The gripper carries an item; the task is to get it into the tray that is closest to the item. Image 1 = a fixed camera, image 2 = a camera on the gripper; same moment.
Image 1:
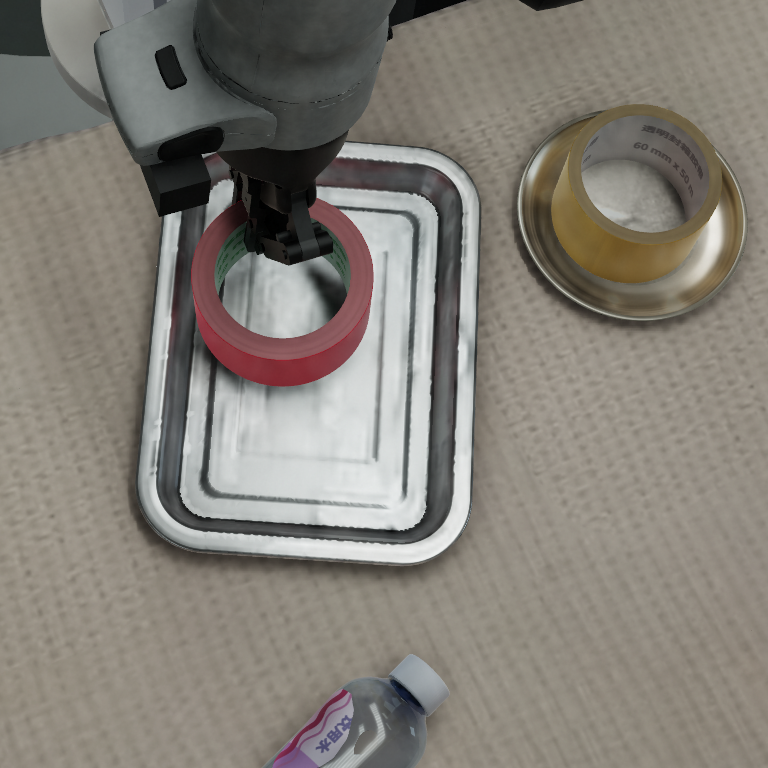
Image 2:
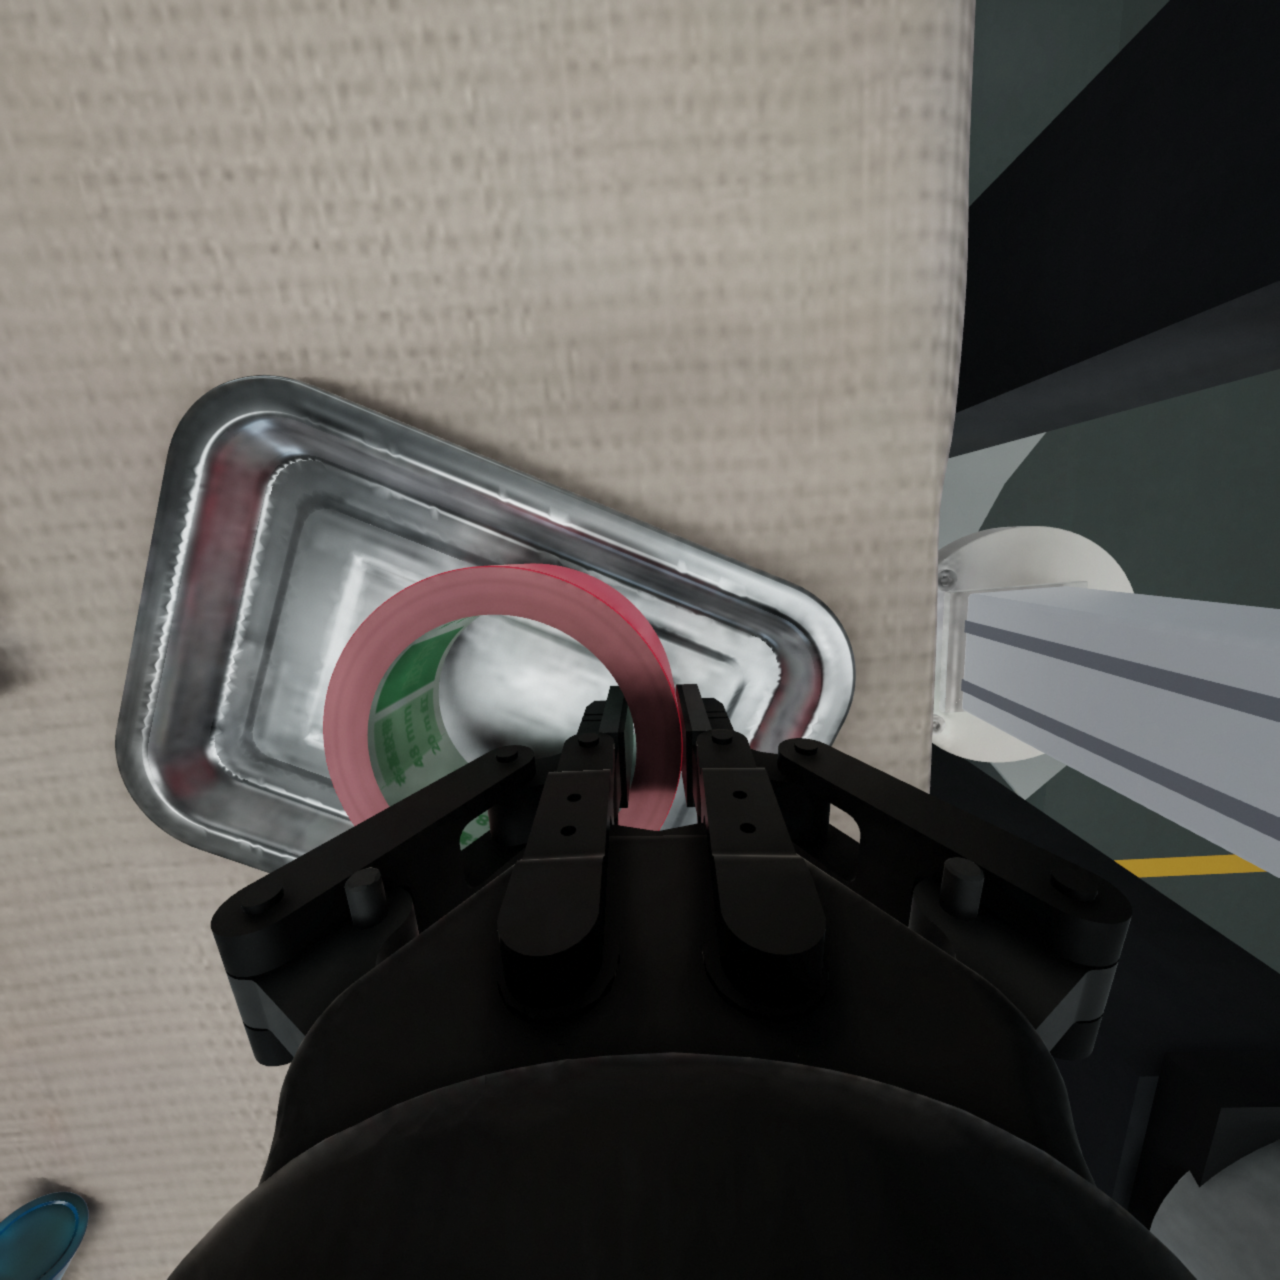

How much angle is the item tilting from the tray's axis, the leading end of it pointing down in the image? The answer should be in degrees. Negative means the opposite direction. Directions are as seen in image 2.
+2.0

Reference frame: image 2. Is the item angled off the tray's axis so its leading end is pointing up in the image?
no

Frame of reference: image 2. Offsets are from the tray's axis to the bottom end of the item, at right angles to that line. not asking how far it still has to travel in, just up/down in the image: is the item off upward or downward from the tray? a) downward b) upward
b
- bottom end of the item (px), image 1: (283, 304)
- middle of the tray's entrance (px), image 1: (314, 339)
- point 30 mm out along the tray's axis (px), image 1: (317, 319)
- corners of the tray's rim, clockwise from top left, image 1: (189, 145), (463, 167), (449, 546), (152, 526)
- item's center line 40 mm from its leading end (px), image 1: (282, 278)
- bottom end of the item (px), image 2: (539, 700)
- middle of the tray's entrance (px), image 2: (476, 726)
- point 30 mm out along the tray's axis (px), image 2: (444, 761)
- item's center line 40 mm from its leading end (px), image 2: (507, 740)
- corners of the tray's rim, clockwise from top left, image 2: (216, 386), (850, 643), (677, 988), (133, 801)
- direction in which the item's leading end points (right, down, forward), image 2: [0.02, -0.17, 0.99]
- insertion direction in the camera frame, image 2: [0.01, -0.20, 0.98]
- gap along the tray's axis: 2.6 mm
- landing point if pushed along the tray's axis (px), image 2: (540, 698)
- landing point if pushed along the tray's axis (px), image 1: (282, 305)
